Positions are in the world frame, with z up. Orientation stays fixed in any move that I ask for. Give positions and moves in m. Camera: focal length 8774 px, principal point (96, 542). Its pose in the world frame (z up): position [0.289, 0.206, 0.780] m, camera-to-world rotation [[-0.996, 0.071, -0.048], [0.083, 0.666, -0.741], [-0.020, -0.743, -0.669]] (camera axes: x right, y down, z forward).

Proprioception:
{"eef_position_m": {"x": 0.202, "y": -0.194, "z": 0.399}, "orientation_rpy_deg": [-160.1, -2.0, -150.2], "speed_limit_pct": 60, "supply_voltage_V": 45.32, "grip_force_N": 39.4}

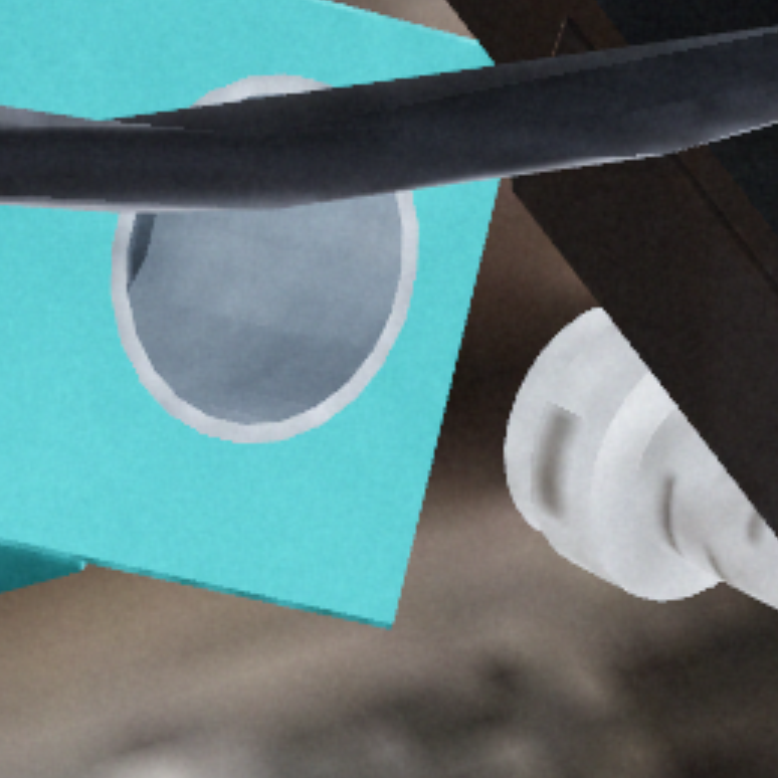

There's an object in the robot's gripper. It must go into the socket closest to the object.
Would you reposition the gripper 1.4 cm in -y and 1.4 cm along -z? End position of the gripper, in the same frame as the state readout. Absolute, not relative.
{"x": 0.202, "y": -0.208, "z": 0.385}
